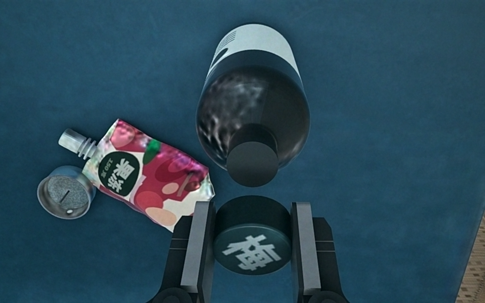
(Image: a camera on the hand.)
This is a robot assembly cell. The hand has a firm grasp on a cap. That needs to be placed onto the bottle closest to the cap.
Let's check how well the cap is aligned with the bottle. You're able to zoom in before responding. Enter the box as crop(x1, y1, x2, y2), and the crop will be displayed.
crop(150, 130, 320, 300)
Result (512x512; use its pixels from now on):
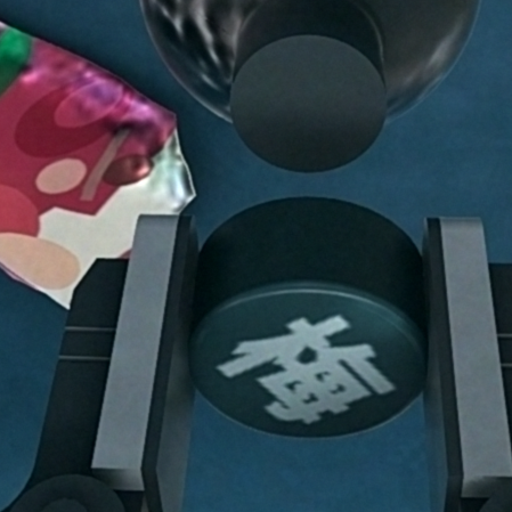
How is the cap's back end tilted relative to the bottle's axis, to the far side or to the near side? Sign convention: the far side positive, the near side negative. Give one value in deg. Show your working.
Leading end at (310, 276)
10 mm back along its center line: (308, 338)
If it were straight, that would be at (309, 326)
The difference has a component of 13.1 px to the far side
At about 6.44 px/mm, that's 13.1 / 6.44 = 2.0 mm
Its back end leans asin(2.0 / 10) = 12° that way, so its leading end points to the near side
Final answer: 12
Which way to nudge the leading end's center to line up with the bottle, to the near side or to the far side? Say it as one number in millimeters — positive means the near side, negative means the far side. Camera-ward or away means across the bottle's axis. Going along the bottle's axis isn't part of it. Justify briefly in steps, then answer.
Leading end at (310, 276), bottle at (308, 105)
Gap along the axis ≈ 35.0 mm
Pushed straight on, it lands at (311, 139)
Its miss has a component of 33.9 px to the far side
Scale that way ≈ 5.65 px/mm
Offset = 33.9 / 5.65 = 6.0 mm
Final answer: 6.0
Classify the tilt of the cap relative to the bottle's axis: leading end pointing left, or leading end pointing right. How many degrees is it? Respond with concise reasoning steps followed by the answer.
Leading end at (310, 276)
10 mm back along its center line: (308, 338)
If it were straight, that would be at (309, 326)
The difference has a component of 0.6 px left
At about 8.12 px/mm, that's 0.6 / 8.12 = 0.1 mm
Its back end leans asin(0.1 / 10) = 1° that way, so its leading end points right
Final answer: right, 1°
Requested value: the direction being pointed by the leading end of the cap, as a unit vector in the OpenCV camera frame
[0.04, -0.63, 0.78]
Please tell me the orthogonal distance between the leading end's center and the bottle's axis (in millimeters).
6.0 mm
